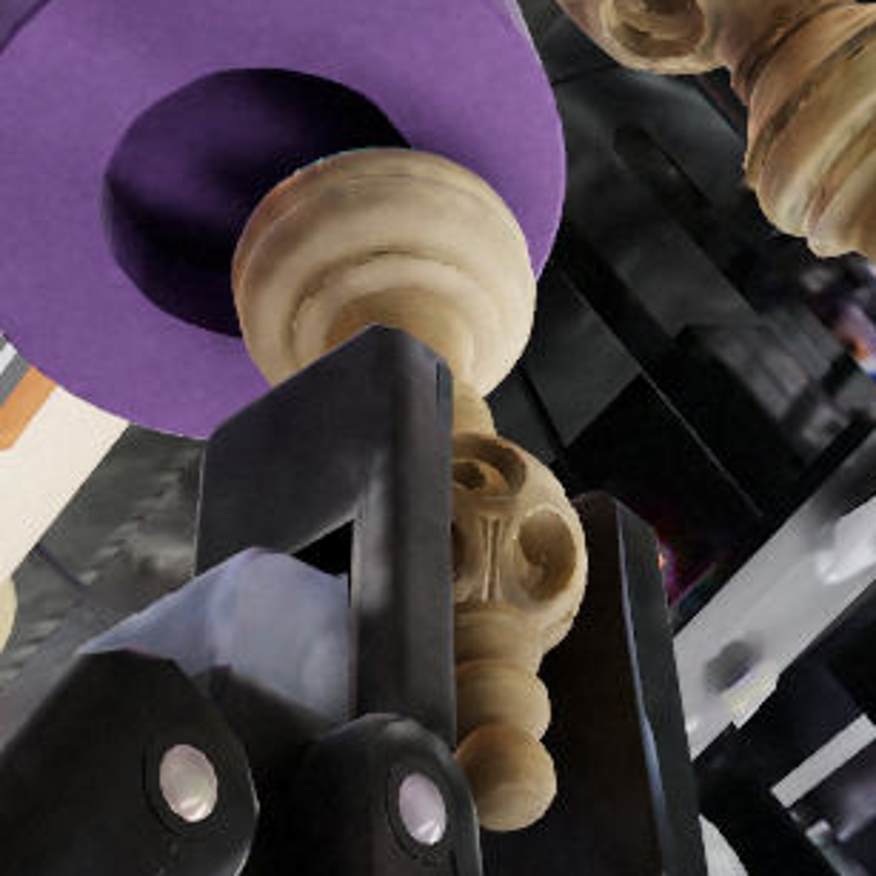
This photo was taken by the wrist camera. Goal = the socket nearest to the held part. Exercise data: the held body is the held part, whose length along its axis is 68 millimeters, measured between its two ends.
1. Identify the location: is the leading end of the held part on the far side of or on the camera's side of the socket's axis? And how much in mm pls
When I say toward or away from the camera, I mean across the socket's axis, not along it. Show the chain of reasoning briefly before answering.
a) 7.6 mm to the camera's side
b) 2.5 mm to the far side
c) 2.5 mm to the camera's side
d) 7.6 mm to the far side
Leading end at (379, 266), socket at (263, 211)
Gap along the axis ≈ 1.6 mm
Pushed straight in, it lands at (377, 256)
Its miss has a component of 64.3 px away from the camera
Scale that way ≈ 8.44 px/mm
Offset = 64.3 / 8.44 = 7.6 mm
Final answer: d
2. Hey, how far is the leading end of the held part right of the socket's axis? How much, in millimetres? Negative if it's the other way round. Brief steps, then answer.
Leading end at (379, 266), socket at (263, 211)
Gap along the axis ≈ 1.6 mm
Pushed straight in, it lands at (377, 256)
Its miss has a component of 104.1 px right
Scale that way ≈ 10.16 px/mm
Offset = 104.1 / 10.16 = 10.2 mm
Final answer: +10.2
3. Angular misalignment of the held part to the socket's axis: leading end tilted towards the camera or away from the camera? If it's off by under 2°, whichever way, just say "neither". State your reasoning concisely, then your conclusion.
Leading end at (379, 266)
50 mm back along its center line: (460, 624)
If it were straight, that would be at (459, 635)
The difference has a component of 10.8 px towards the camera
At about 8.69 px/mm, that's 10.8 / 8.69 = 1.2 mm
Its tail end leans asin(1.2 / 50) = 1° that way, so its leading end points away from the camera
Final answer: neither
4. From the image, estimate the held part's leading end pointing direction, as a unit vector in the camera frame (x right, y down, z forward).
[-0.12, -0.63, 0.76]
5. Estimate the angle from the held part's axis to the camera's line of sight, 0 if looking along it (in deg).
34°
